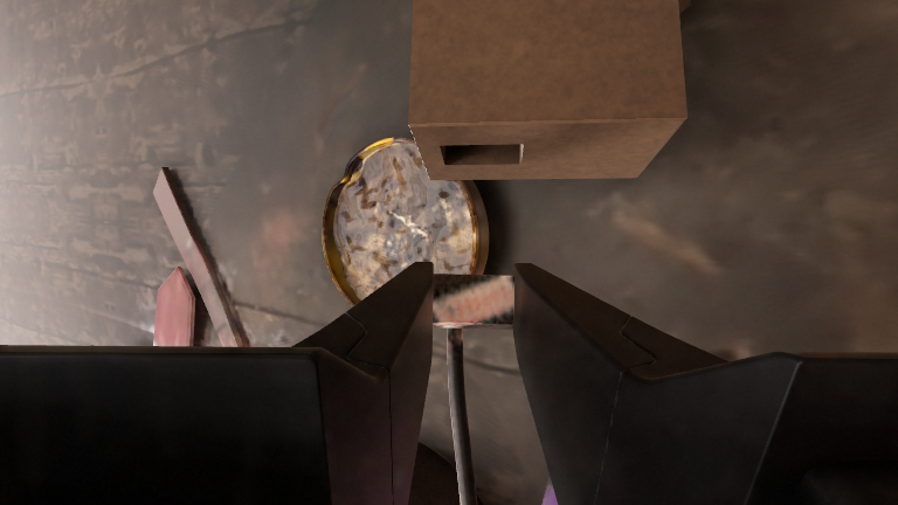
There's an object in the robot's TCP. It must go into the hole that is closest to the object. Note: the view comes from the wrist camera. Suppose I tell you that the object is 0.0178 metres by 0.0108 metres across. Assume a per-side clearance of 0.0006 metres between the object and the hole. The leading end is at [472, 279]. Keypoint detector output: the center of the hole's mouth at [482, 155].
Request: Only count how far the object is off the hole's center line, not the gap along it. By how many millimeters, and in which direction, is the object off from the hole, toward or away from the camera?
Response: 2 mm toward the camera
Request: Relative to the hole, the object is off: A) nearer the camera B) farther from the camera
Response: A
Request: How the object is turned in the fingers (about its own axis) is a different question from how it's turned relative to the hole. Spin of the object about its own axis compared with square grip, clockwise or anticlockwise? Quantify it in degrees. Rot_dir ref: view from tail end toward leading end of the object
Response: 7° anticlockwise
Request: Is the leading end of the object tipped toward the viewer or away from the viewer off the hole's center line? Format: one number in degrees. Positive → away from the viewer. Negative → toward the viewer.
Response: +4
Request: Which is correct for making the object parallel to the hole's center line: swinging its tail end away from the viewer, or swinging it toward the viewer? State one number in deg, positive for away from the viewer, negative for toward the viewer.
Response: +4
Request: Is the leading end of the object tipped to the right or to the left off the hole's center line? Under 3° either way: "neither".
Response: neither
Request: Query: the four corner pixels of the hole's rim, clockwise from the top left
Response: [439, 145], [523, 144], [521, 164], [444, 165]
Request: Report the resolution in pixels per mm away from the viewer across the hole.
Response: 1.6
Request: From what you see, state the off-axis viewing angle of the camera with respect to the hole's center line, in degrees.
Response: 67
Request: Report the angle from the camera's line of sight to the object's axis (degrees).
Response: 78
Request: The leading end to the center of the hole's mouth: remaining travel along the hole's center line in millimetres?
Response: 30 mm
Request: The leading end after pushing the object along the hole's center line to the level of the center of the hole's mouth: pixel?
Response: [474, 151]
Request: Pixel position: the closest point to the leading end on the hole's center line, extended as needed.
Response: [480, 280]
